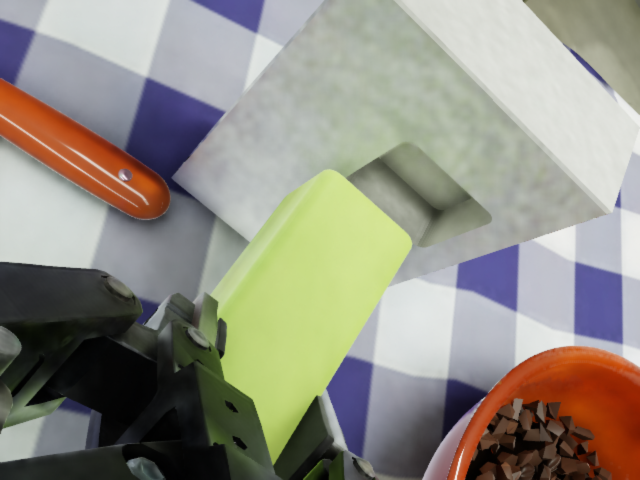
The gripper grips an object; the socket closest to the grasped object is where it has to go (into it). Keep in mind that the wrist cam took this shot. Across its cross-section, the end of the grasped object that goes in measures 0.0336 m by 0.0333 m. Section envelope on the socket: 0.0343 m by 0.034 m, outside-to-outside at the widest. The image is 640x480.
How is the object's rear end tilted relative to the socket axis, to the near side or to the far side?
far side
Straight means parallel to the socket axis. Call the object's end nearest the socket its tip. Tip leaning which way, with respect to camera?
Toward the camera.
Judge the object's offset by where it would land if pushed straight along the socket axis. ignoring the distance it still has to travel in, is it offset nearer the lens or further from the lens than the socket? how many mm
further from the lens, 9.9 mm
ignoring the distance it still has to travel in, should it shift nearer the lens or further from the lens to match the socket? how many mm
nearer the lens, 9.9 mm
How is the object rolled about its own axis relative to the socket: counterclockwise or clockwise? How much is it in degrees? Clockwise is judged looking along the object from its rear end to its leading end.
counterclockwise, 2°
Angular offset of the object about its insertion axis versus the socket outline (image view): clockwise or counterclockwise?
counterclockwise
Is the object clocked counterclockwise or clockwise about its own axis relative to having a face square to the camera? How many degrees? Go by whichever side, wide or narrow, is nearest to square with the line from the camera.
clockwise, 14°
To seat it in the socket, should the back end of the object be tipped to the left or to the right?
right
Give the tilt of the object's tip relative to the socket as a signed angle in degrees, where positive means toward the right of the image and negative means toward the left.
+3°
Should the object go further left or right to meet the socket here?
right
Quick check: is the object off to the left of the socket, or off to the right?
It's off to the left.
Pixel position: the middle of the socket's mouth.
(415, 199)
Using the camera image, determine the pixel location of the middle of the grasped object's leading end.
(349, 214)
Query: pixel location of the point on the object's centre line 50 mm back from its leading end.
(254, 352)
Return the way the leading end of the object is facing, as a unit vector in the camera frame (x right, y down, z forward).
[0.52, -0.75, 0.41]
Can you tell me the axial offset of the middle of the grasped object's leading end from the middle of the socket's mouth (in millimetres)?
9.5 mm
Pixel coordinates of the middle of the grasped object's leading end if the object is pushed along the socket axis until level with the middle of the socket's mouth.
(363, 192)
